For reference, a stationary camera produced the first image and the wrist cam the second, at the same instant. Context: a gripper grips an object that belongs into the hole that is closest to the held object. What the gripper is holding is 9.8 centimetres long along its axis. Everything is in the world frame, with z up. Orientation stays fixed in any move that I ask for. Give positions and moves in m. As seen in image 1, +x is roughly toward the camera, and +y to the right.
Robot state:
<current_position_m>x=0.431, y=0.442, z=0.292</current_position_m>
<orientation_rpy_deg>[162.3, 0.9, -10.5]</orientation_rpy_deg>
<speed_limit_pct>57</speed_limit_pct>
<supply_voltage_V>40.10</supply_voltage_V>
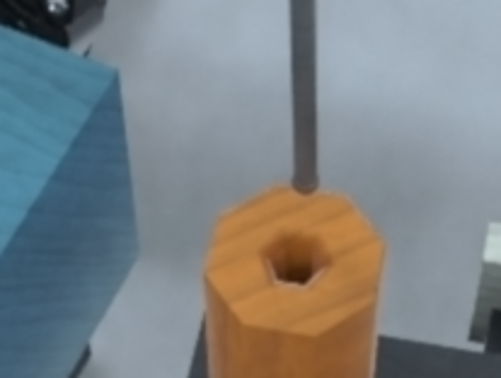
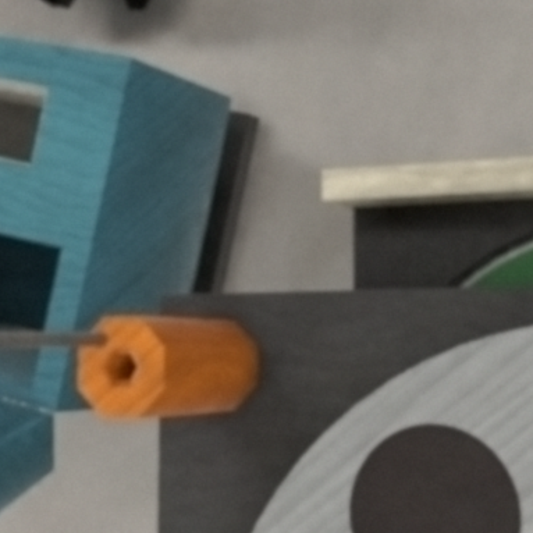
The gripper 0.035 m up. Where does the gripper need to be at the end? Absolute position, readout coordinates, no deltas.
x=0.431, y=0.442, z=0.327
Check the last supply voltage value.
40.10 V
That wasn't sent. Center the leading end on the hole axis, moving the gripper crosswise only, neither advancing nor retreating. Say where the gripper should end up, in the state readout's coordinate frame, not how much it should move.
x=0.437, y=0.441, z=0.292
